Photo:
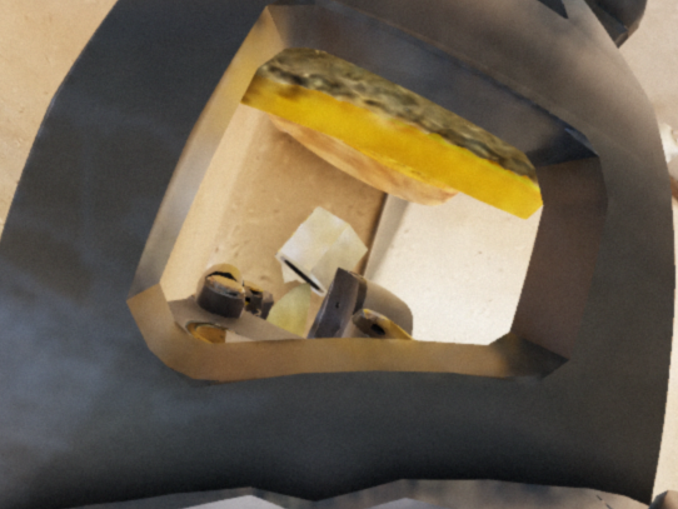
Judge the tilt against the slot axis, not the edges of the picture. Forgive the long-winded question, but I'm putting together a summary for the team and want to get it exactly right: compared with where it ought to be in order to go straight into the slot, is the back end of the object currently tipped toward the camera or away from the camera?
Toward

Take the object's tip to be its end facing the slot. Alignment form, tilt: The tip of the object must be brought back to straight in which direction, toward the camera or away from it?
The tip must be brought back 10° toward the camera.

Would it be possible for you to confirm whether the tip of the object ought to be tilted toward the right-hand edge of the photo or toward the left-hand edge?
It ought to be tilted toward the right-hand edge.

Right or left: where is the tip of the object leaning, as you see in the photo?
left

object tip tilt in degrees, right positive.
-9

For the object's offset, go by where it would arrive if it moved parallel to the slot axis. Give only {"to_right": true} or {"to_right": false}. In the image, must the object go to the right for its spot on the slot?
{"to_right": false}

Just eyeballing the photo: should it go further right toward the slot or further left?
It should go further left.

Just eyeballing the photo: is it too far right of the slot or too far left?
It's too far right.
